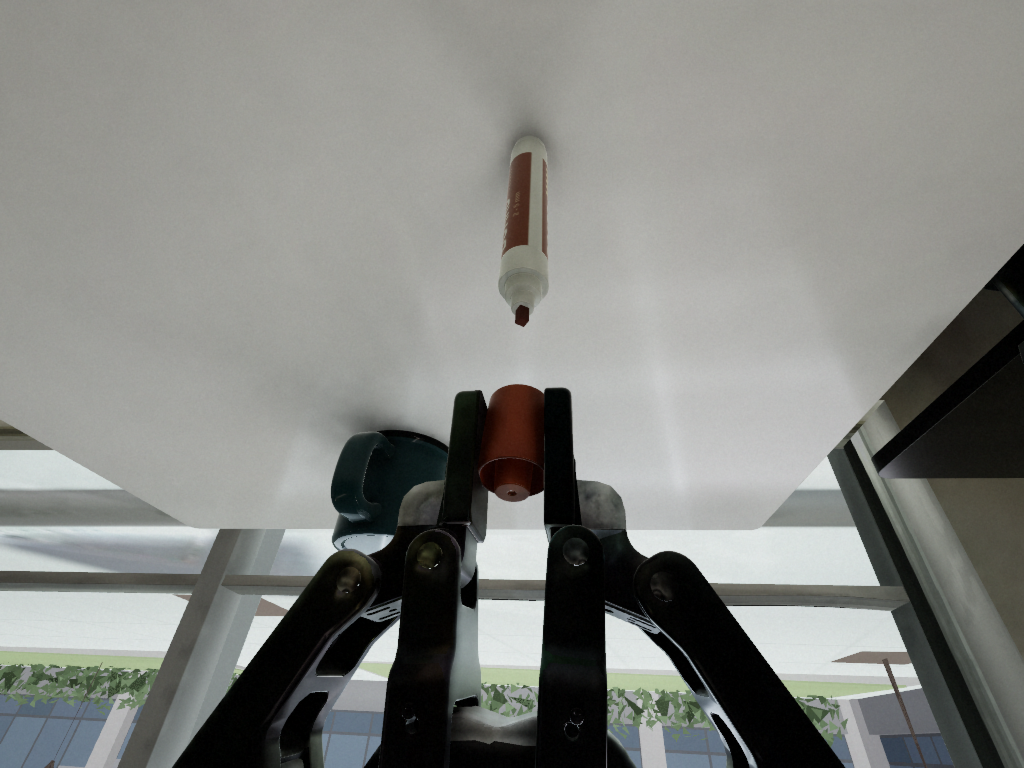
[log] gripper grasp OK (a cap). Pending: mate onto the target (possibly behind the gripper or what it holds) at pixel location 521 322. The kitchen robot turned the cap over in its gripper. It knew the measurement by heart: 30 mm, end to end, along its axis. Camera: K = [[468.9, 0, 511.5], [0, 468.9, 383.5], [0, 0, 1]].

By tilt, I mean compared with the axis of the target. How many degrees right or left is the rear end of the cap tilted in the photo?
2° left.
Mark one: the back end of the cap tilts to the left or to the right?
left
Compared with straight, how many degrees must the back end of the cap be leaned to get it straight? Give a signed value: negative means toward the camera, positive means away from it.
+7°
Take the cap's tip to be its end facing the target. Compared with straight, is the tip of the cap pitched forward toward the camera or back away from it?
The tip is pitched back away from the camera.
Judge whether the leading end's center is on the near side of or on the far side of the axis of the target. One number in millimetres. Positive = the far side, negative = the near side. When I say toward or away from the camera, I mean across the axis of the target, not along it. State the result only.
+5.3
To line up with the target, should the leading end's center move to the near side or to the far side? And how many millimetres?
Near side, 5.3 mm
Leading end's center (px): (519, 404)
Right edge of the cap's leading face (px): (550, 406)
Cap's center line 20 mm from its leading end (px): (514, 460)
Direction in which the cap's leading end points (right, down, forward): [0.08, -0.71, 0.70]
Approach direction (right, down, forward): [0.04, -0.79, 0.61]
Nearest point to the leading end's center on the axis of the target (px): (518, 394)
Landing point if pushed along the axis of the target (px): (522, 333)
